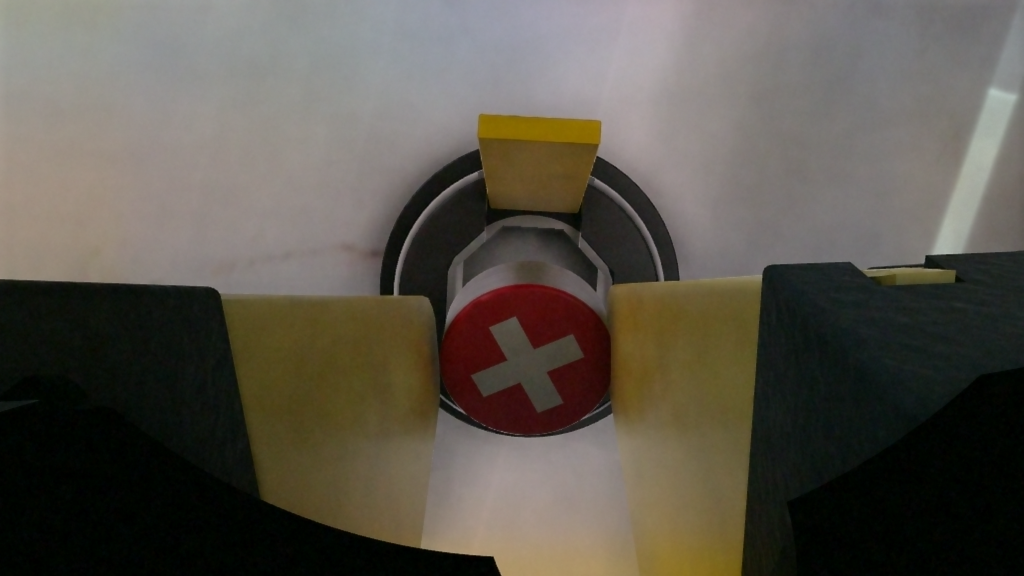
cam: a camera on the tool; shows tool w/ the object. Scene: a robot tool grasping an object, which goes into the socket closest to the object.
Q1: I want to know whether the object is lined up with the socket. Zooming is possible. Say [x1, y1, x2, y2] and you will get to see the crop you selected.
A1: [310, 110, 670, 470]
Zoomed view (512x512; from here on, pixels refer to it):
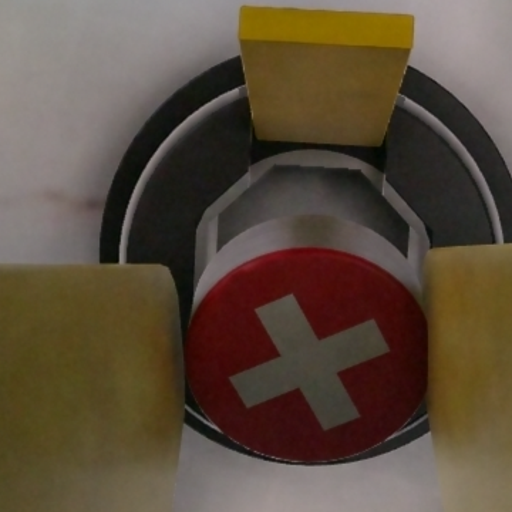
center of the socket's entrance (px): [310, 289]
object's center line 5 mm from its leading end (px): [308, 346]
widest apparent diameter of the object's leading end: 233 px
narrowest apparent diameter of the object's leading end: 201 px
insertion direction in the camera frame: [0.03, -0.12, 0.99]
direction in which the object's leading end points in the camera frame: [0.02, -0.45, 0.89]
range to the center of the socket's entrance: 12.0 cm
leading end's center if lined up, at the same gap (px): [309, 318]
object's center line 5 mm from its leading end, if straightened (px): [308, 328]
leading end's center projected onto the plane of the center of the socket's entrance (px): [310, 289]

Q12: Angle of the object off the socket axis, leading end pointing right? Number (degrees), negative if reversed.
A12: -0.5

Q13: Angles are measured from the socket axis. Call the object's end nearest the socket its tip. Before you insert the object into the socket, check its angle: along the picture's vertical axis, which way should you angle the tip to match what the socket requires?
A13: Down

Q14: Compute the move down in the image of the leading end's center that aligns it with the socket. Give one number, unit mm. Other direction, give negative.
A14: 0.0
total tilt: 19.9°
